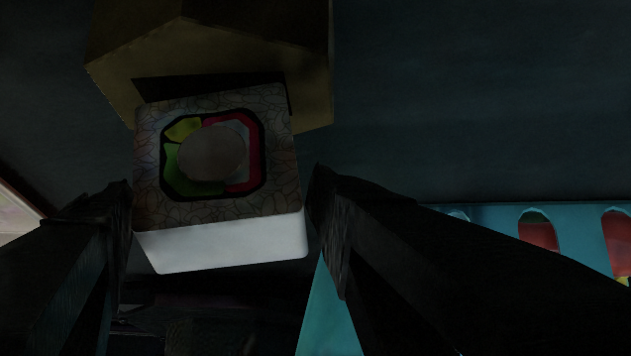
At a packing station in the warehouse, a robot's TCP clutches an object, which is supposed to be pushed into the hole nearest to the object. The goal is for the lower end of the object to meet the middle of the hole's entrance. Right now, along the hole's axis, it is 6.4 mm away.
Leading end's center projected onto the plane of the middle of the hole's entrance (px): (217, 98)
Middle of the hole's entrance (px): (213, 97)

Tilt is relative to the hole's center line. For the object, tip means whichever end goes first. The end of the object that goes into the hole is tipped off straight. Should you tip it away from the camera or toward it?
toward

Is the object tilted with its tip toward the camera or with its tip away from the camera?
It's tilted 13° with its tip away from the camera.
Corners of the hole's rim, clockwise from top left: (129, 77), (283, 70), (292, 116), (156, 120)
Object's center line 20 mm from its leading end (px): (219, 185)
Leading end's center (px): (215, 120)

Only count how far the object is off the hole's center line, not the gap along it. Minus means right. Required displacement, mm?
1 mm

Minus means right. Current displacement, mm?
-1 mm
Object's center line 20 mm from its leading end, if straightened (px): (208, 193)
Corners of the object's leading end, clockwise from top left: (134, 105), (283, 81), (290, 134), (155, 154)

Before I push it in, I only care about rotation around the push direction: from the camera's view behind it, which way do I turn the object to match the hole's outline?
Counterclockwise

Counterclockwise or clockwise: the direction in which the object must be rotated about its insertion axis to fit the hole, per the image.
counterclockwise
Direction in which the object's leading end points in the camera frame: [-0.02, -0.81, 0.59]
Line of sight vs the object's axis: 51°

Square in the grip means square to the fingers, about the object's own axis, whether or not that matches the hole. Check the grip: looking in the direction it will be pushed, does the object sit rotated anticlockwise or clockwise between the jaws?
It sits rotated anticlockwise between the jaws.

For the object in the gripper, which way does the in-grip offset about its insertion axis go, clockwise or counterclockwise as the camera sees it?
counterclockwise
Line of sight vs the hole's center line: 61°

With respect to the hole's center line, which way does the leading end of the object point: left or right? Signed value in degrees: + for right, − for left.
-7

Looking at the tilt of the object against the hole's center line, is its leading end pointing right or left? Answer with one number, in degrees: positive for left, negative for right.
7
